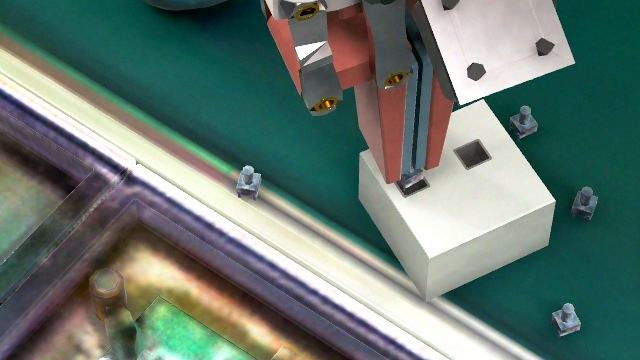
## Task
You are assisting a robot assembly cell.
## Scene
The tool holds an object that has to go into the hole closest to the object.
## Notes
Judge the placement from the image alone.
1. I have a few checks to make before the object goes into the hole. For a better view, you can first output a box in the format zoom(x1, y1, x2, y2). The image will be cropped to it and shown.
zoom(350, 140, 450, 240)
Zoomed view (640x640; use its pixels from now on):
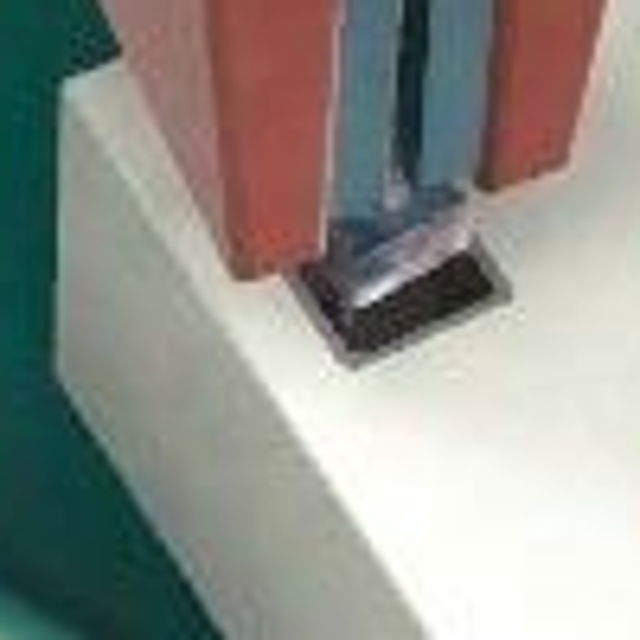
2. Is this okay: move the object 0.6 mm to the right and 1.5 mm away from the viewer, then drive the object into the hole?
Not yet. Swing the object's top 2° to the right, pivoting on its leading end. Twist it 5° clockwise, as seen from its top. Then make that move, and slide it straight in.
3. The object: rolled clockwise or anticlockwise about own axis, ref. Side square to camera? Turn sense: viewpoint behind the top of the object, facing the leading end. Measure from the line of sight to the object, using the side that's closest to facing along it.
anticlockwise
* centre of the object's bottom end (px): [374, 253]
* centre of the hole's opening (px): [388, 268]
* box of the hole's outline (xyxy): [277, 179, 499, 358]
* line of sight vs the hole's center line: 34°
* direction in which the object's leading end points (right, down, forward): [0.04, 0.59, 0.81]
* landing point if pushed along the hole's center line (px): [372, 295]
